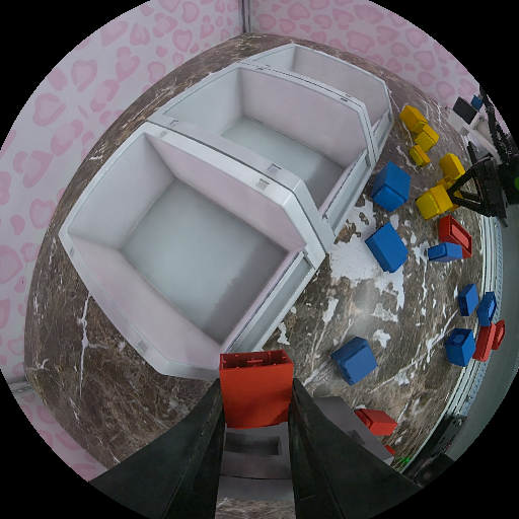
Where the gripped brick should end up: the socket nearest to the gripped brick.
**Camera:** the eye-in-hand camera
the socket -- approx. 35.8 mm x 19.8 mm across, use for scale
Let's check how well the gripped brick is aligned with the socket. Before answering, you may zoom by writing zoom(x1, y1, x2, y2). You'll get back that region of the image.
zoom(200, 290, 380, 470)
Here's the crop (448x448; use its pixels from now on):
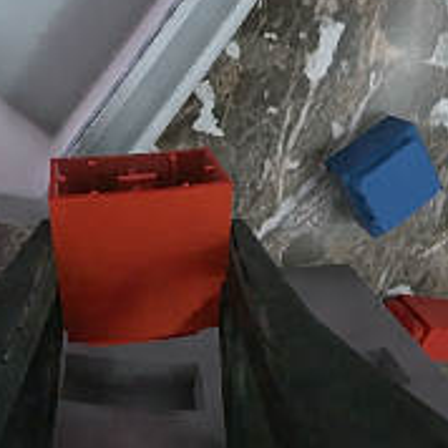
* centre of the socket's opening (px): [131, 382]
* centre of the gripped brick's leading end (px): [141, 326]
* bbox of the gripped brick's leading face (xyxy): [80, 306, 202, 347]
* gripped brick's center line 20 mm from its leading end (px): [139, 265]
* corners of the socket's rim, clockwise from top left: [65, 352], [199, 363], [206, 410], [53, 398]
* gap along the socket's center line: 25 mm
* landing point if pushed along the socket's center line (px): [131, 397]
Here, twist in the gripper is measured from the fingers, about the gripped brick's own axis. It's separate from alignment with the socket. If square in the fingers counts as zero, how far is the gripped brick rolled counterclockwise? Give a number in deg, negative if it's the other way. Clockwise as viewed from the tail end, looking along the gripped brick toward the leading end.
10
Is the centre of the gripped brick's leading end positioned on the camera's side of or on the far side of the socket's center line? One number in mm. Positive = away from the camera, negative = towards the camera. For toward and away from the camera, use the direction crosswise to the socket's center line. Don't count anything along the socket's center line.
-6
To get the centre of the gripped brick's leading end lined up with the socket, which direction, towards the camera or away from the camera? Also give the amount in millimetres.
6 mm away
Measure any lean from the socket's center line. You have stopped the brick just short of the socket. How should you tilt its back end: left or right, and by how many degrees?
Right, 6°
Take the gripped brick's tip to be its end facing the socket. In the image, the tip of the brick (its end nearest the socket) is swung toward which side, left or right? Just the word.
right
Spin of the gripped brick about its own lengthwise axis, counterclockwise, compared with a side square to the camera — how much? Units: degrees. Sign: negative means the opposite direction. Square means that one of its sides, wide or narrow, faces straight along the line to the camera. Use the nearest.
7
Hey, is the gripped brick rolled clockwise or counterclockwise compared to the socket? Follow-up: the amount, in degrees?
10 degrees counterclockwise
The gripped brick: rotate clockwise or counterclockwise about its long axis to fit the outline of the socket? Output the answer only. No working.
clockwise
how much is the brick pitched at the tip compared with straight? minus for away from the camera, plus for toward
-11°
